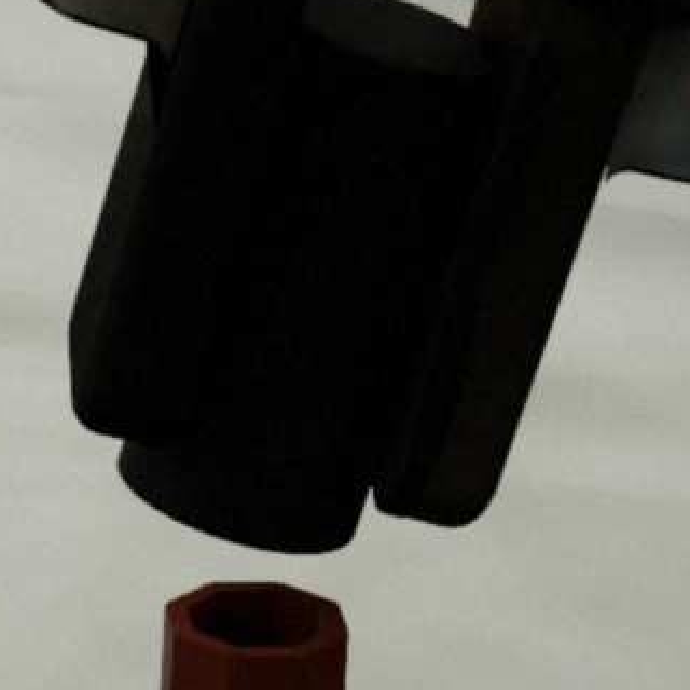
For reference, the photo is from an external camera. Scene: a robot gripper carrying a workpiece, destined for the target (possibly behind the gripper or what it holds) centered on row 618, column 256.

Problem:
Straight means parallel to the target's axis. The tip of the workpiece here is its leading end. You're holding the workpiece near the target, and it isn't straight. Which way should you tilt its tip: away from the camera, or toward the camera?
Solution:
away

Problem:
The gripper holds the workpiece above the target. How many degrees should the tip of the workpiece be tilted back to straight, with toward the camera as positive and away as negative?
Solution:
-3.7°

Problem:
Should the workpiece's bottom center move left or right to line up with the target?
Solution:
right

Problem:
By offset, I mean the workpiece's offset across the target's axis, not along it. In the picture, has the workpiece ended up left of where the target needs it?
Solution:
Yes

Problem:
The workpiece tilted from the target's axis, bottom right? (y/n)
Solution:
no

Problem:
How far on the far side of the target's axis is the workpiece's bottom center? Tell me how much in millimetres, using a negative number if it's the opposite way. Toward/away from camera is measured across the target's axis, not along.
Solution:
4.4
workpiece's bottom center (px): (234, 501)
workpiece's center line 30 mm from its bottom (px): (367, 96)
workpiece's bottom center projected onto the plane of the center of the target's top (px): (229, 590)
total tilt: 14.3°
